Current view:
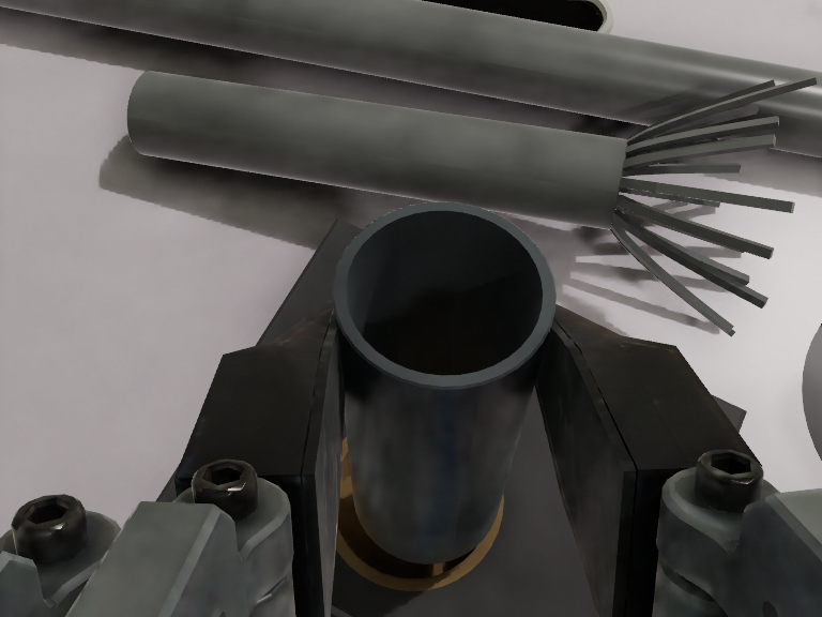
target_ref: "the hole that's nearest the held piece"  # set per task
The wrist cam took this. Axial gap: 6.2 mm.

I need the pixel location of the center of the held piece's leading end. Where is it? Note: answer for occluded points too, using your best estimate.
[426, 491]

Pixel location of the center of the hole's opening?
[412, 496]

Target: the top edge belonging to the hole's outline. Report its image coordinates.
[412, 419]

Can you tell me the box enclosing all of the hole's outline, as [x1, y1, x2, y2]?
[332, 419, 492, 578]

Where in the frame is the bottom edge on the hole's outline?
[412, 579]

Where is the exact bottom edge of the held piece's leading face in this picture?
[427, 564]

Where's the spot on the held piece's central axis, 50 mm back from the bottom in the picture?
[437, 372]

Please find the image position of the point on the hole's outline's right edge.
[492, 496]

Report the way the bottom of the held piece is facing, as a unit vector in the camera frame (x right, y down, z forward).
[-0.02, 0.53, 0.85]

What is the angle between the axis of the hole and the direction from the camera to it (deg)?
12 degrees

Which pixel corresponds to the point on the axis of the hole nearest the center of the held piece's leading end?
[413, 489]

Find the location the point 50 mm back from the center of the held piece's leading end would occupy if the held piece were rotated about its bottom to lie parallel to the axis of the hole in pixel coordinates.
[439, 415]

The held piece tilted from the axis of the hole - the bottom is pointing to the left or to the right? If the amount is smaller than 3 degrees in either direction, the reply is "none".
none

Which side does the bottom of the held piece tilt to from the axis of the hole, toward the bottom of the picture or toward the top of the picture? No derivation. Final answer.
Down

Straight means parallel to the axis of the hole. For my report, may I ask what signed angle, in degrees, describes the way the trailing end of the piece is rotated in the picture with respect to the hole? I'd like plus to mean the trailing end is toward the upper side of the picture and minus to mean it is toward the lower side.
+8°

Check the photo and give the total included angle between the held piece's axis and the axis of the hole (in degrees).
8 degrees
